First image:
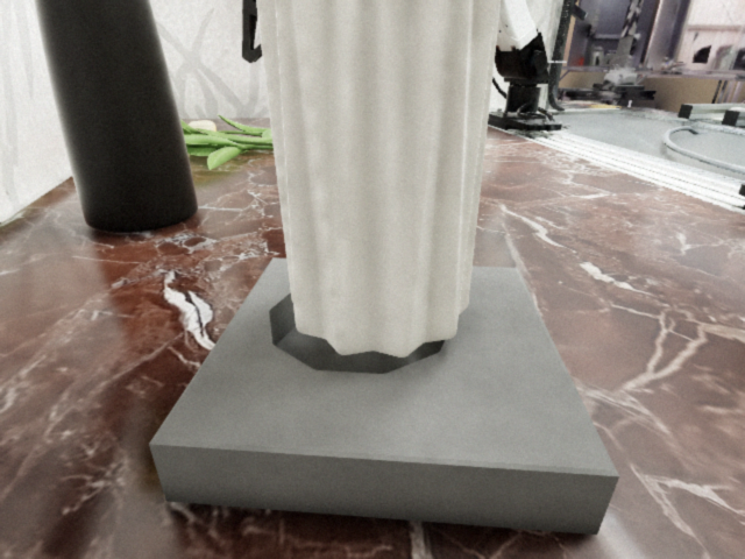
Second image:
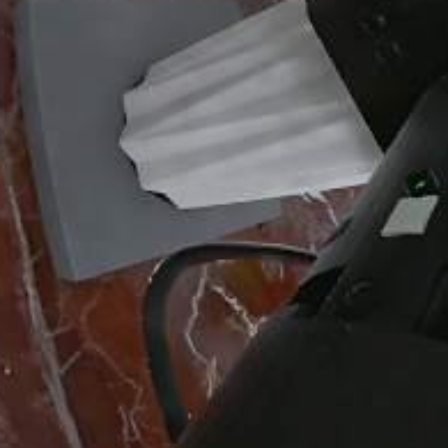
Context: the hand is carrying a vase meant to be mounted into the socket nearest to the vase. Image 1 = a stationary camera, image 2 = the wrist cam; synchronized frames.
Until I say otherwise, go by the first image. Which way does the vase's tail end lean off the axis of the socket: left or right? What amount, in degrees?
1.0° left
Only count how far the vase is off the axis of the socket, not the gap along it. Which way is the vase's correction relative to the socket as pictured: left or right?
Left
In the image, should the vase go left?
Yes
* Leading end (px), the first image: (378, 307)
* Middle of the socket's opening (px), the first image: (360, 315)
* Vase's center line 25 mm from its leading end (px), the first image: (378, 260)
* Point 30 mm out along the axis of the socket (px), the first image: (360, 258)
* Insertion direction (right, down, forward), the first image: [-0.01, 0.89, 0.46]
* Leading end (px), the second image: (180, 135)
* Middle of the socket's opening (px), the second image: (188, 133)
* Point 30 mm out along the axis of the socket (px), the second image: (219, 125)
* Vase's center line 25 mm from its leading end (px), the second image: (207, 126)
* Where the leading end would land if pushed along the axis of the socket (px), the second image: (176, 136)
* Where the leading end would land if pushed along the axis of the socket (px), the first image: (378, 315)
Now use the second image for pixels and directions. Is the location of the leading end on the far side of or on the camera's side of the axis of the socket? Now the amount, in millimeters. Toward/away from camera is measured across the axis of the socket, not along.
8.6 mm to the camera's side
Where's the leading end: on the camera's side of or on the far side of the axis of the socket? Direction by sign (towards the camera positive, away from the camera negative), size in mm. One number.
8.6
